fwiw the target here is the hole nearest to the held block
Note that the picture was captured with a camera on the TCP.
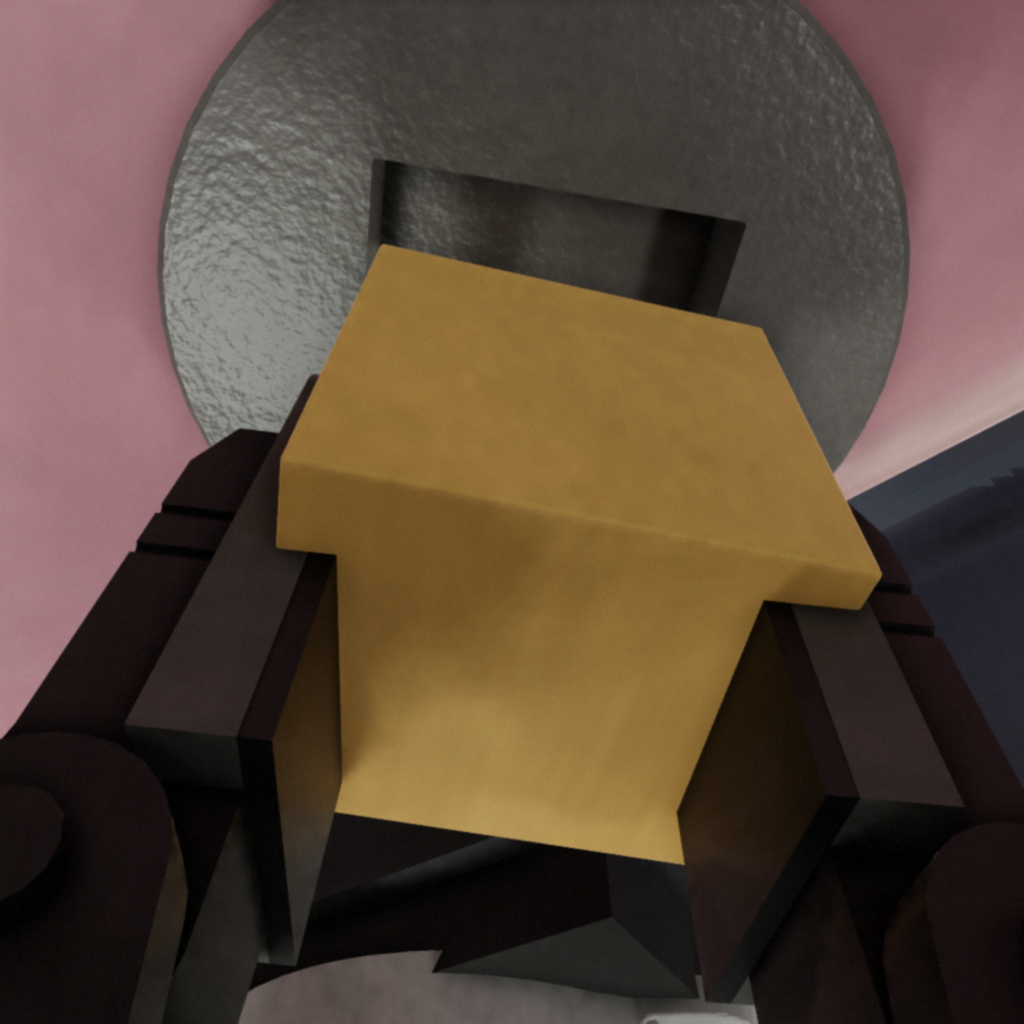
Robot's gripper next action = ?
Turn the held block 3° counterclockwise, as seen from its rear end. Then slide it straight in.
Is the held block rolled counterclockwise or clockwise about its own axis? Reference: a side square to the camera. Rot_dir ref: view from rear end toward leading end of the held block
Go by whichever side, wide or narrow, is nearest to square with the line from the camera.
clockwise
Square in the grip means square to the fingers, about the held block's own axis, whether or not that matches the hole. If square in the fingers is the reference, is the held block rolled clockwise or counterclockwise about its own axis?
clockwise
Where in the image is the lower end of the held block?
(534, 439)
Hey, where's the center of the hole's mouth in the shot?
(531, 356)
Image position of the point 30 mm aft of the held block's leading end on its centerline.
(529, 670)
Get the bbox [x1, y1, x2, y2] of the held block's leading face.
[346, 242, 763, 588]
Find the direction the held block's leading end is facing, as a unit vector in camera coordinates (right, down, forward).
[0.03, -0.60, 0.80]
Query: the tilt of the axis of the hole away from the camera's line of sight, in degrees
25°
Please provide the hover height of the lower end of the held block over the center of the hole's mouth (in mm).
18.9 mm
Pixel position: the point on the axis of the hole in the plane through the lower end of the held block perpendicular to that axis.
(535, 438)
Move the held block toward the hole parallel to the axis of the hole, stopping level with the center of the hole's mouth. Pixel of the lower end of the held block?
(531, 357)
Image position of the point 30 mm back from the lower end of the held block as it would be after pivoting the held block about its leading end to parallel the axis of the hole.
(543, 663)
